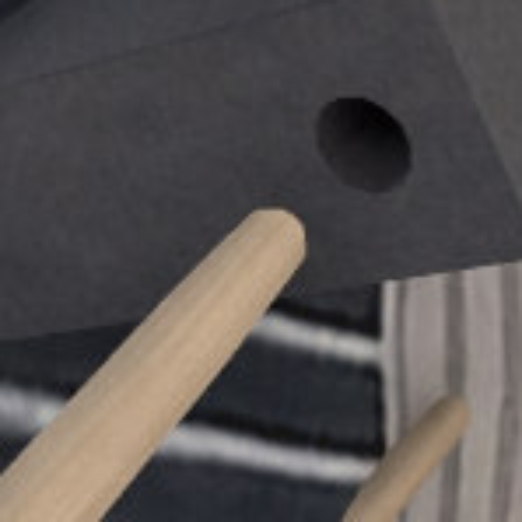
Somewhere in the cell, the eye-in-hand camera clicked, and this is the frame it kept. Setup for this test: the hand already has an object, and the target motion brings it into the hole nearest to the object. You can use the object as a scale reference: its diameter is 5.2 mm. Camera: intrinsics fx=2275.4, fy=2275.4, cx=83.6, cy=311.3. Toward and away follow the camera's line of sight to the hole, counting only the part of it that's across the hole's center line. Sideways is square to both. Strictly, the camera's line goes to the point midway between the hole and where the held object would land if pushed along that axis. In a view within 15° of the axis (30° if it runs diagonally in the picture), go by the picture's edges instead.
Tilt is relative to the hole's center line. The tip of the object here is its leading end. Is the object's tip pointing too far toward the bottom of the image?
No

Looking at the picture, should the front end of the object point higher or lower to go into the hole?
lower

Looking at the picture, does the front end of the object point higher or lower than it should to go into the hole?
higher
